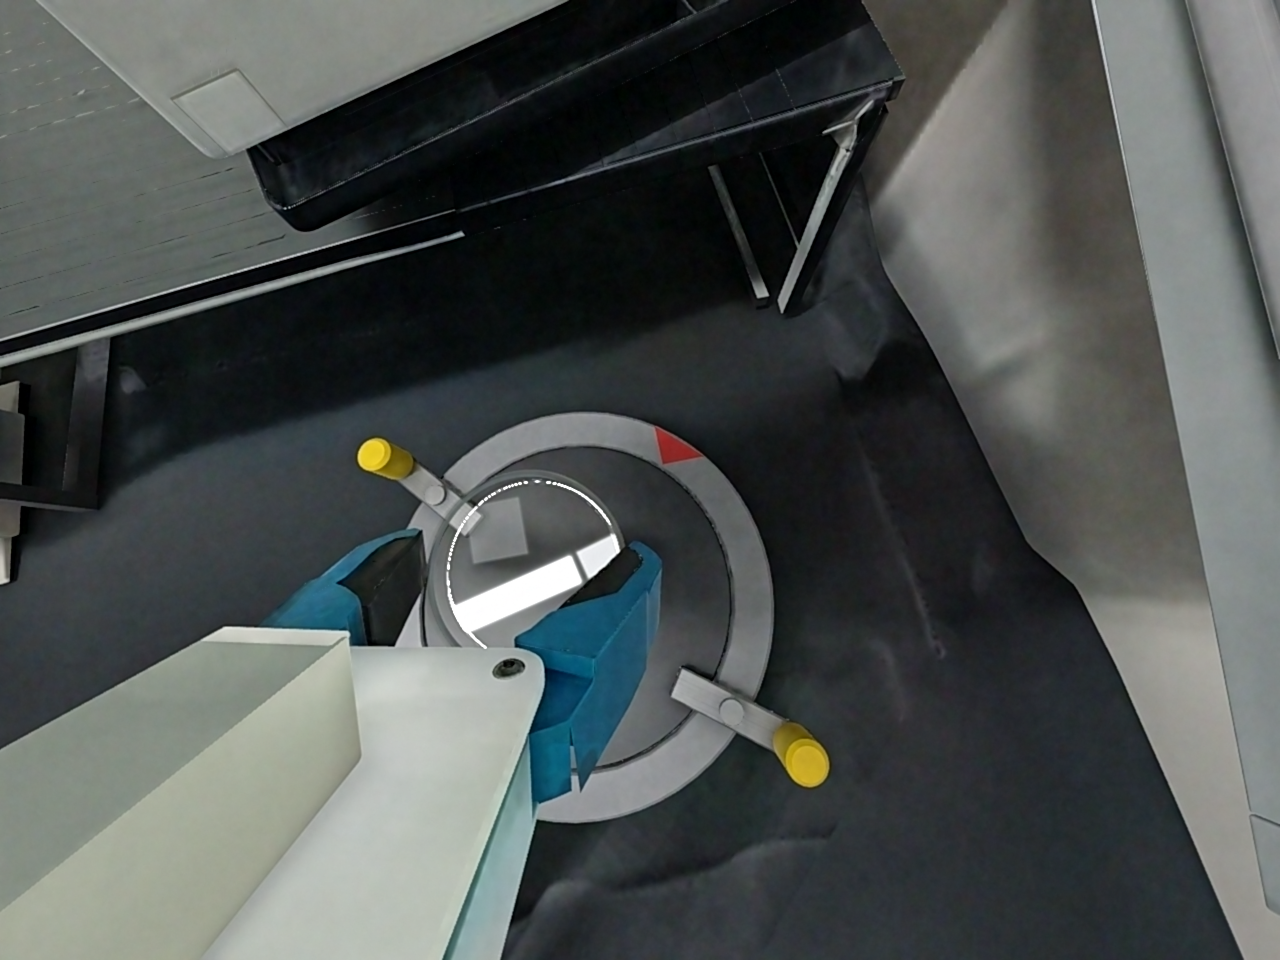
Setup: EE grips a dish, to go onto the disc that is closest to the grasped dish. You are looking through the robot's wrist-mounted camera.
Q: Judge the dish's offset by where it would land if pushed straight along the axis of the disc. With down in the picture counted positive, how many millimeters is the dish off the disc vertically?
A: -12.7 mm
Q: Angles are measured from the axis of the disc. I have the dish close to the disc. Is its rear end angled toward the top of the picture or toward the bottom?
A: Bottom
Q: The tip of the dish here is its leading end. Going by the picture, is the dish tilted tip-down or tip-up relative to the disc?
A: tip-up
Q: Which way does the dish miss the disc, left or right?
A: left
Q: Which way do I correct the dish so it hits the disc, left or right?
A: right
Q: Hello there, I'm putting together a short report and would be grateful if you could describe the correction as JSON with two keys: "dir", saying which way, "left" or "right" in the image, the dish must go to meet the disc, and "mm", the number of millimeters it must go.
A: {"dir": "right", "mm": 15.3}
